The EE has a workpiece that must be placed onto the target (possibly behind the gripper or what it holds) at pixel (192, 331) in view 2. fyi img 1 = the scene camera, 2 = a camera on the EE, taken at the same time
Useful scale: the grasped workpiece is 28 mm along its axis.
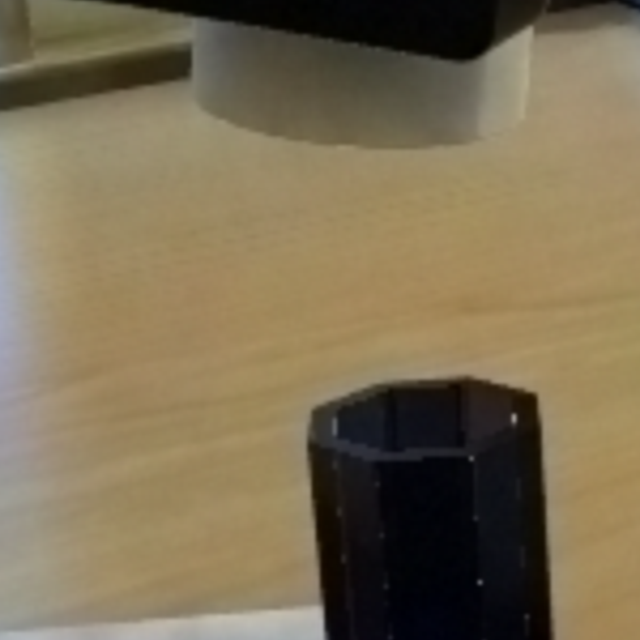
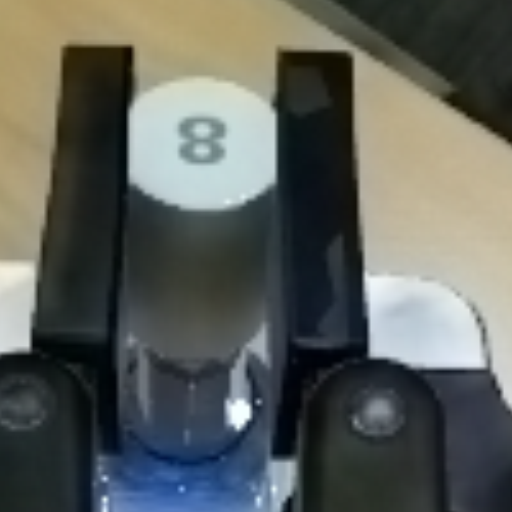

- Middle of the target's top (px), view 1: (424, 416)
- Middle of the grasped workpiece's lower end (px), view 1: (357, 103)
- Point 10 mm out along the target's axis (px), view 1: (411, 241)
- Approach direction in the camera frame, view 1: [0.09, 0.95, 0.31]
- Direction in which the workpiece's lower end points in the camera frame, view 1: [-0.06, 0.92, 0.39]
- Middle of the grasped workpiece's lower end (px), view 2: (192, 294)
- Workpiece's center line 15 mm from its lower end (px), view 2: (197, 215)
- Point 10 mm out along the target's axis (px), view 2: (195, 299)
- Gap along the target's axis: 17.4 mm
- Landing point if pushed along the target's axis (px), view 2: (188, 351)
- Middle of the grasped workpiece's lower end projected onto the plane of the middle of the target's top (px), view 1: (383, 410)

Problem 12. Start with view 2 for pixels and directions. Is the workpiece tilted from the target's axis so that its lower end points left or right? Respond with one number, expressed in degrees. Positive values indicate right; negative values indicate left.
0

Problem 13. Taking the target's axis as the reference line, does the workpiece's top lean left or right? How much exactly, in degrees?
0°

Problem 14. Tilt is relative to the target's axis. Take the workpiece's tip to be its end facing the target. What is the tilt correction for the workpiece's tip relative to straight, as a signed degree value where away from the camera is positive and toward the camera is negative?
+10°

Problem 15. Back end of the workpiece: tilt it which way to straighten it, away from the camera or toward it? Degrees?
Toward the camera, 10°

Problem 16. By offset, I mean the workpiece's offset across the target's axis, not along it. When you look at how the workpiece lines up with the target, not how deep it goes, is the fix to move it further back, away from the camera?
Yes

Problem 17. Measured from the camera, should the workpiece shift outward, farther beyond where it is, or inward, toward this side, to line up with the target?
Outward

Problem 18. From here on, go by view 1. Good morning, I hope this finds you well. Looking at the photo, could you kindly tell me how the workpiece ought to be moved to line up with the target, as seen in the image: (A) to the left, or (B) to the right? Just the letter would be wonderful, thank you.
B

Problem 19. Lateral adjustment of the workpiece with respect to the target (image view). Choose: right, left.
Right
